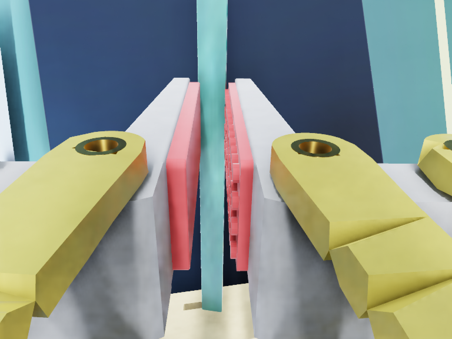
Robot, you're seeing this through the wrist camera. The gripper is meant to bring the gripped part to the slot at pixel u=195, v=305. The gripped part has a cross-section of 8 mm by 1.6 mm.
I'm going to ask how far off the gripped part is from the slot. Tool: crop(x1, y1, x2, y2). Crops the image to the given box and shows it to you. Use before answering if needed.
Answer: crop(150, 229, 260, 339)
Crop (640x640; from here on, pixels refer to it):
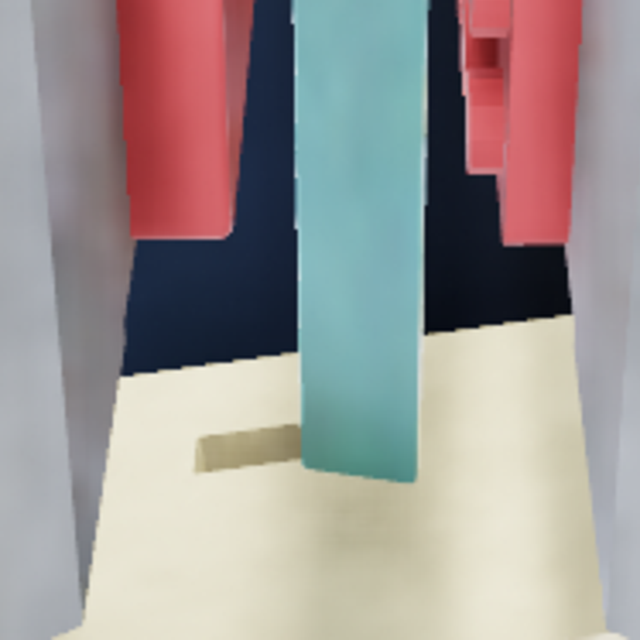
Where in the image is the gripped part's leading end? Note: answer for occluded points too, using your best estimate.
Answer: [360, 469]
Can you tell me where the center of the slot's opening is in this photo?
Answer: [264, 445]
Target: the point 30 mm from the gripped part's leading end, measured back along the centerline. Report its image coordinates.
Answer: [360, 117]
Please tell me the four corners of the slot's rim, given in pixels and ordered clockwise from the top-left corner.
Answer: [196, 437], [335, 417], [335, 454], [192, 474]
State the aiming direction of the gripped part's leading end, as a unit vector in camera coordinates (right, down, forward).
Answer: [-0.02, 0.90, 0.44]
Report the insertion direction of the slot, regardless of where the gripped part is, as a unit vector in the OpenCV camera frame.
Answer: [0.13, 0.94, 0.33]
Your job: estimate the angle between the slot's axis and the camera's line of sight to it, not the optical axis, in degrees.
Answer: 51°
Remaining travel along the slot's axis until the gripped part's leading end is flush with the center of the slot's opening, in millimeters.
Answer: 5.0 mm
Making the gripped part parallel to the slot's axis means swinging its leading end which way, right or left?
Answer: Right
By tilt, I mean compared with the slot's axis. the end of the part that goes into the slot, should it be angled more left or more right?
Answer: right
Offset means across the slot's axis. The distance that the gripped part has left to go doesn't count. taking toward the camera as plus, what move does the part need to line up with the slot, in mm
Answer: -10.8 mm
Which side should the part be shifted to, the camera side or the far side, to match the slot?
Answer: The far side, 10.8 mm.
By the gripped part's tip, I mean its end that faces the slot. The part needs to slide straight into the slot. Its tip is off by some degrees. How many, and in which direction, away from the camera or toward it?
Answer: 8 degrees, away from the camera.
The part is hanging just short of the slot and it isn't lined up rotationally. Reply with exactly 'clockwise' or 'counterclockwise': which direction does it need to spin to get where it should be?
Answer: counterclockwise
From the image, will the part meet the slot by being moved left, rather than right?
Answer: Yes
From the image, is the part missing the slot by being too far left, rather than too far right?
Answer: No
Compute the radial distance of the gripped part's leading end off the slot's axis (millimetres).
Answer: 12.5 mm
